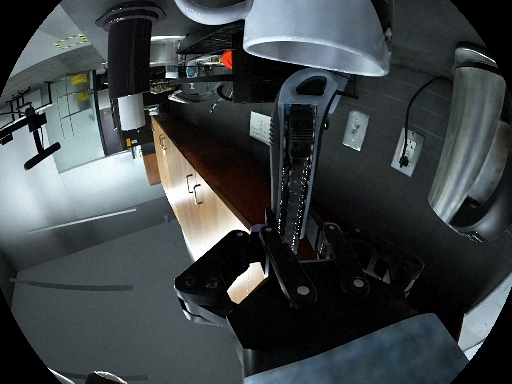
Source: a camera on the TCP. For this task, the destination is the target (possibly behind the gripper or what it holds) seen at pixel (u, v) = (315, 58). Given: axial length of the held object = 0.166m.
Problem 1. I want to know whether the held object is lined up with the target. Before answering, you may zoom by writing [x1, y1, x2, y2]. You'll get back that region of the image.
[250, 20, 480, 250]
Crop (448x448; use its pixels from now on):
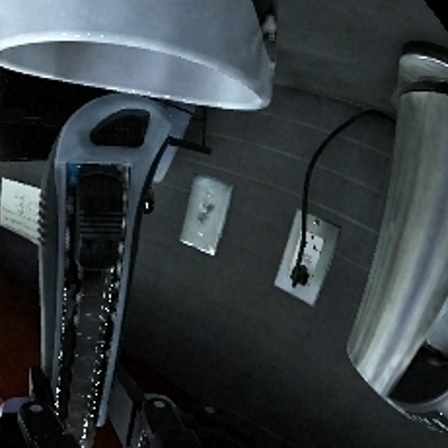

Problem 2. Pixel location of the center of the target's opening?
(128,74)

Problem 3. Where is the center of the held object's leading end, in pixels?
(125,93)

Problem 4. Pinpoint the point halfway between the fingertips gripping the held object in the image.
(74,383)

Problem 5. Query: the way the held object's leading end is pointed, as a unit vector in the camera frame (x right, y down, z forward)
[-0.01, -0.86, -0.51]

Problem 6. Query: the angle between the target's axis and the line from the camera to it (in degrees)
80.5

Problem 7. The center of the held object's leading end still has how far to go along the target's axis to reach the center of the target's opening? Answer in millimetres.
5 mm

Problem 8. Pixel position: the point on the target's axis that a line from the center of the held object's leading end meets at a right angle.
(126,90)

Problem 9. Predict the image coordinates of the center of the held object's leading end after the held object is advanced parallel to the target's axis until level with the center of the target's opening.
(126,79)

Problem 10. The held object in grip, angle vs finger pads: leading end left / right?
Left

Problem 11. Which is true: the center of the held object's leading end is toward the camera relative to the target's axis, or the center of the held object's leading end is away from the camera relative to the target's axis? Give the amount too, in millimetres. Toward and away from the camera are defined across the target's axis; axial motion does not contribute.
Unclear from this view: somewhere between 5 mm away and 22 mm away. I'd look again from closer, or from another side.

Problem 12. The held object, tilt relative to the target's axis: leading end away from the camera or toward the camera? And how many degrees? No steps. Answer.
1.2° away
